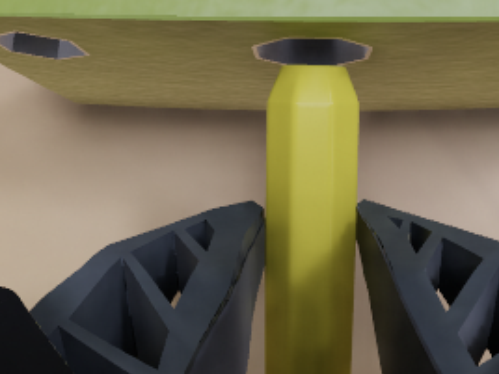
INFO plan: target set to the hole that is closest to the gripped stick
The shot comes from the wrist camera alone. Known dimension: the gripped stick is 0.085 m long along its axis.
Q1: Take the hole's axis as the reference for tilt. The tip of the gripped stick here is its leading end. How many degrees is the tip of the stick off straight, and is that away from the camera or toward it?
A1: 12.1°, toward the camera
